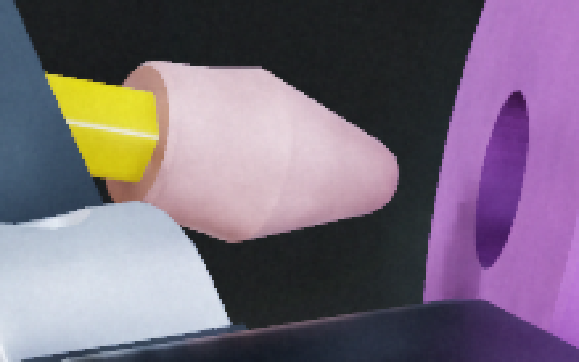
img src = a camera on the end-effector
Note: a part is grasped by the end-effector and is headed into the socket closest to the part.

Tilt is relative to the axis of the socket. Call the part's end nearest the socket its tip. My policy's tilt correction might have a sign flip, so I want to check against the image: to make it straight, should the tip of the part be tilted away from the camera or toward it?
The tip should be tilted toward the camera.
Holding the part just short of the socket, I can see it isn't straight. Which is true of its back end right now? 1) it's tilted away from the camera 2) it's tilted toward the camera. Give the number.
2
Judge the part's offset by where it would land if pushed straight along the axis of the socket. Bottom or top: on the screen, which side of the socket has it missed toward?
bottom
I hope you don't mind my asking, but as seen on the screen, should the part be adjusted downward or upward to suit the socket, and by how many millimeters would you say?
Upward, 1.8 mm
